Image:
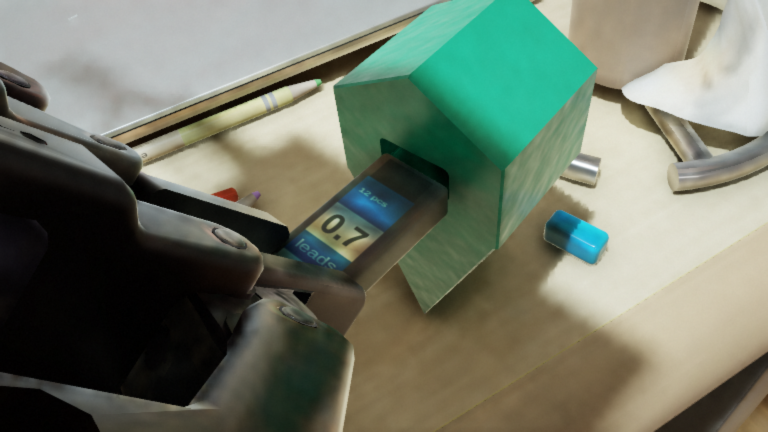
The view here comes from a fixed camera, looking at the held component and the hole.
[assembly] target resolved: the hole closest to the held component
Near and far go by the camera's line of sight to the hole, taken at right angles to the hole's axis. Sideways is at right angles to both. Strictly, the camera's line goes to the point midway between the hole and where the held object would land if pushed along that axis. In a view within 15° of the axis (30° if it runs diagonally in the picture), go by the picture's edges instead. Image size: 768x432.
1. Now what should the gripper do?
Tilt the held component's rear end 3 degrees down in the image, pivoting on its leading end. Move the held component 2.6 mm up in the image and 1.5 mm farther from the camera. Then guide it straight in.

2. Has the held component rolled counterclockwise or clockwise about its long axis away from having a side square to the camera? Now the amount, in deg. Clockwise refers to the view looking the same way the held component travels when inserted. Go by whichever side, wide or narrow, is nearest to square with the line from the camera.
counterclockwise, 32 degrees

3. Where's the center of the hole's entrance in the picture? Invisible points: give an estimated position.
(414, 169)

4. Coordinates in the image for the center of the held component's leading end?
(417, 181)

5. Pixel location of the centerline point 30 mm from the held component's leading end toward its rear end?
(324, 265)

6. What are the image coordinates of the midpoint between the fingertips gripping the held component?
(294, 290)

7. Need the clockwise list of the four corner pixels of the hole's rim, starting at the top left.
(379, 136), (448, 171), (449, 202), (382, 166)

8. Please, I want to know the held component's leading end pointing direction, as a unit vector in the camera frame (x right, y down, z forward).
[0.67, -0.60, 0.44]

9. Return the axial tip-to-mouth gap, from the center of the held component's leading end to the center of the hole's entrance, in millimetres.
2.5 mm

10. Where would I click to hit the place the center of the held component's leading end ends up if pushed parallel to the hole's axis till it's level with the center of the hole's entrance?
(424, 174)

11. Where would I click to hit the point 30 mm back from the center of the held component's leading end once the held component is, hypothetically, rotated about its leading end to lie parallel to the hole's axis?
(329, 269)
